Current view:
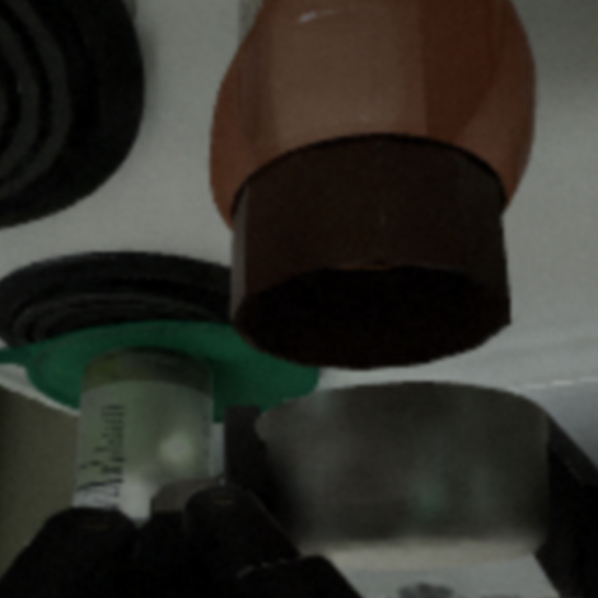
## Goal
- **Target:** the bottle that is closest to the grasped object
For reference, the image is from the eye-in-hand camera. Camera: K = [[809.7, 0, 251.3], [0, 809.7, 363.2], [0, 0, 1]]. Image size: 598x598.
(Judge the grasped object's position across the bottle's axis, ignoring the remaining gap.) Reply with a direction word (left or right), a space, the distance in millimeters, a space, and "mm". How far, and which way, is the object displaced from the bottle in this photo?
right 3.9 mm
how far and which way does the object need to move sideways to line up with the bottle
3.9 mm left
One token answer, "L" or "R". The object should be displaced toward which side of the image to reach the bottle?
L
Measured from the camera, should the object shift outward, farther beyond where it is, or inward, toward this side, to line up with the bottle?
Inward
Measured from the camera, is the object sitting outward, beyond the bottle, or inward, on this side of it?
Outward
